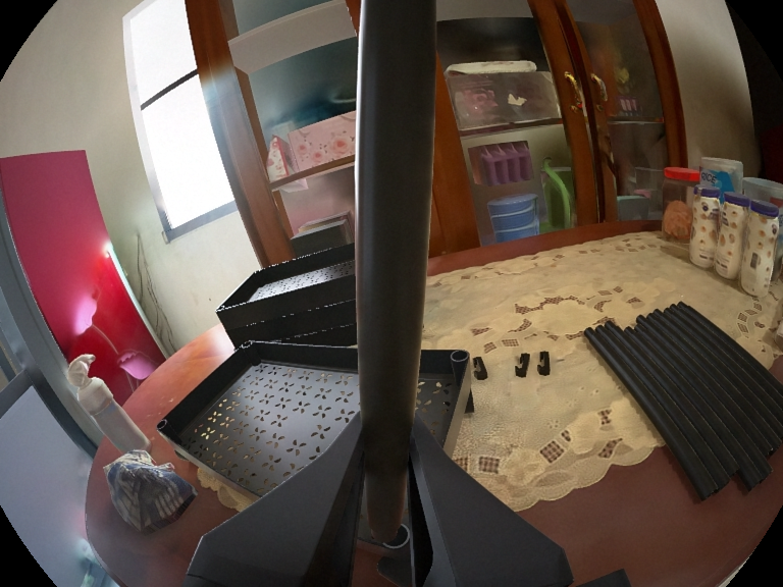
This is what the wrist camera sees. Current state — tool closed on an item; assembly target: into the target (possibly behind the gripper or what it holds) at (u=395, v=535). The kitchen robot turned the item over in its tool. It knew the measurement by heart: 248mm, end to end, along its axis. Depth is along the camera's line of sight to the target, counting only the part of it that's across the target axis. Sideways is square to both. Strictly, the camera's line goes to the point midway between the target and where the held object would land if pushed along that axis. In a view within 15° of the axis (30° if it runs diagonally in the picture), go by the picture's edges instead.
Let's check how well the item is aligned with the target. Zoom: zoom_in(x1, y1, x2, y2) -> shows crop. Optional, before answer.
zoom_in(320, 460, 430, 570)
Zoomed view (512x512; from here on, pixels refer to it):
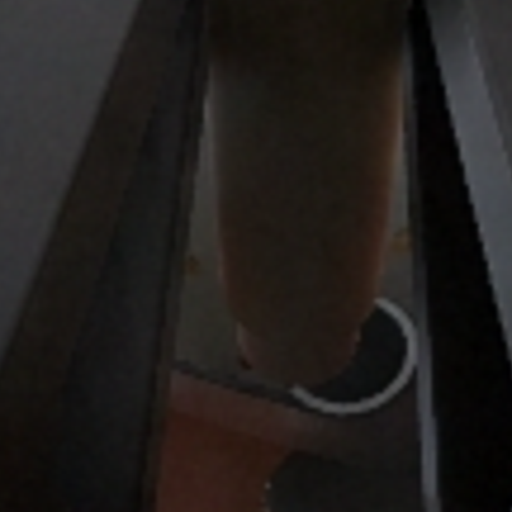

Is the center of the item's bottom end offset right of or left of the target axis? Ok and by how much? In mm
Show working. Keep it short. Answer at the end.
Lower end at (298, 338), target at (348, 352)
Gap along the axis ≈ 11.2 mm
Pushed straight in, it lands at (322, 367)
Its miss has a component of 29.6 px left
Scale that way ≈ 8.03 px/mm
Offset = 29.6 / 8.03 = 3.7 mm
Final answer: 3.7 mm left

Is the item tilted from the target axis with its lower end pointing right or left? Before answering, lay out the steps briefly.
Lower end at (298, 338)
50 mm back along its center line: (303, 140)
If it were straight, that would be at (155, 152)
The difference has a component of 127.1 px right
At about 10.88 px/mm, that's 127.1 / 10.88 = 11.7 mm
Its rear end leans asin(11.7 / 50) = 14° that way, so its lower end points left
Final answer: Left
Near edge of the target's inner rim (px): (380, 391)
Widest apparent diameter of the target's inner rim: 113 px
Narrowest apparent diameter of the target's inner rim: 95 px
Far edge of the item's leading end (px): (268, 296)
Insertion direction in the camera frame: [0.24, 0.88, 0.40]
